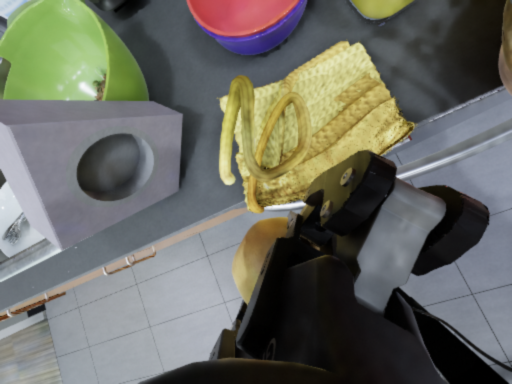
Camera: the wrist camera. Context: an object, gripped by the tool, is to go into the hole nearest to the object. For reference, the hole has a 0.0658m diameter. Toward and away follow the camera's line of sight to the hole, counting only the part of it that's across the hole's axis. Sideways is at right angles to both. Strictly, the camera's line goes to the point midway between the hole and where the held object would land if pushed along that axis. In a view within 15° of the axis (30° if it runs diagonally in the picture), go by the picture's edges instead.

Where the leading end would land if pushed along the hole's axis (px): x=121, y=173
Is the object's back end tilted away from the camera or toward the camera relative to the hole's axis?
Away
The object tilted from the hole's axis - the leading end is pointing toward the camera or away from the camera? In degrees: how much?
Toward, 8°
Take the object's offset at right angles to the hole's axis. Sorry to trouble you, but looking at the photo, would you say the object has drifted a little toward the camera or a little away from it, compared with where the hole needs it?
away
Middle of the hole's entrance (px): x=121, y=168
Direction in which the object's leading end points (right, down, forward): [-0.89, -0.45, 0.09]
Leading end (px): x=240, y=243
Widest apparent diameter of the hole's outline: 81 px
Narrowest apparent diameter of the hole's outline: 63 px
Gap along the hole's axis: 127 mm
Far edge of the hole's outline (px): x=145, y=183
